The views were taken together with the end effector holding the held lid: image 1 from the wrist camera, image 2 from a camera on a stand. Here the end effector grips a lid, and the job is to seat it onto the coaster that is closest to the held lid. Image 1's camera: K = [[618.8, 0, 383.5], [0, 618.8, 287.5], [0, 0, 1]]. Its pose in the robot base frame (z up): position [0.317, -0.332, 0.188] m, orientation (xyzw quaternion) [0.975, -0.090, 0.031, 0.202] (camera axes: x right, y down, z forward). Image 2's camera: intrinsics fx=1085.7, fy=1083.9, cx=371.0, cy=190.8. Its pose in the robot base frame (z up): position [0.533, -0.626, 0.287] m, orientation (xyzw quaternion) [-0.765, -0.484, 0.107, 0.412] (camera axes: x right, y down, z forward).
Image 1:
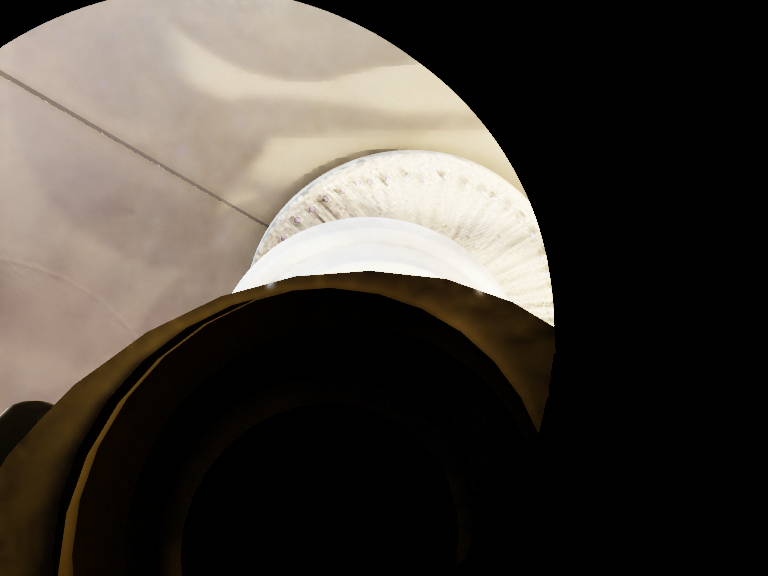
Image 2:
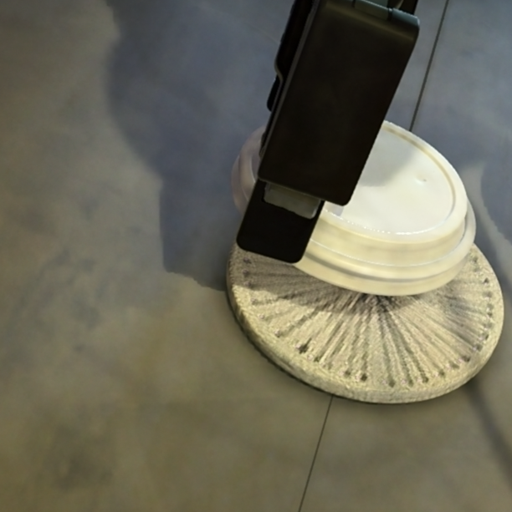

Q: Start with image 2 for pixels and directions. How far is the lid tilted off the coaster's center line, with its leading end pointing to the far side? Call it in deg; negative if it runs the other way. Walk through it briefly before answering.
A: If it were straight, the lid would be seen about 49° from end-on
It's seen about 55° from end-on
Its tail end leans 55 - 49 = 6° to the far side, so its leading end points to the near side
Answer: -6

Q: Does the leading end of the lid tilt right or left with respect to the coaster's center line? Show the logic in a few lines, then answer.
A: Leading end at x=353, y=207
10 mm back along its center line: x=361, y=186
If it were straight, that would be at x=359, y=187
The difference has a component of 2.2 px right
At about 2.81 px/mm, that's 2.2 / 2.81 = 0.8 mm
Its tail end leans asin(0.8 / 10) = 5° that way, so its leading end points left
Answer: left

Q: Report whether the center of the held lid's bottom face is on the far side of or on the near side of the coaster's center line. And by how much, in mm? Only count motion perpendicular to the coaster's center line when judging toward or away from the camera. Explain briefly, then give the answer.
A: Image 2: leading end at x=353, y=207, coaster at x=369, y=277
Image 1: leading end at x=369, y=371, coaster at x=408, y=315
Let g be the gap along the axis, d the offset away from image 2's camera, and s the offset to the right in image 2
s ≈ -13.6 mm
In image 2 it looks 22.1 mm out along the axis: 0.72 g + 0.69 d + 0.02 s = 22.1
In image 1 it looks 12.3 mm out along the axis: 0.45 g - 0.69 d - 0.57 s = 12.3
Solving: g = 23.0 mm, d = 8.4 mm
Answer: far side, 8.4 mm

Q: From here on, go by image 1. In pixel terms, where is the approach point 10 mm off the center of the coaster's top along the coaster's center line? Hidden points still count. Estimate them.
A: x=412, y=329

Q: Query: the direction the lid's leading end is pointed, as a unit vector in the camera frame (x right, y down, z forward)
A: [-0.05, -0.27, 0.96]

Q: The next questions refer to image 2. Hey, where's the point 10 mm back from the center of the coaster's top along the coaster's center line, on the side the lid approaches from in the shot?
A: x=375, y=259

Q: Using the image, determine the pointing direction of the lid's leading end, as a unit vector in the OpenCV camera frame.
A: [-0.33, 0.77, 0.55]

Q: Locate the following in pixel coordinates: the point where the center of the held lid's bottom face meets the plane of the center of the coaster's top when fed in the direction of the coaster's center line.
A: x=339, y=251

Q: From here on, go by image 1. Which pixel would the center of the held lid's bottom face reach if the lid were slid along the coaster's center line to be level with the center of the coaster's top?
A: x=363, y=335
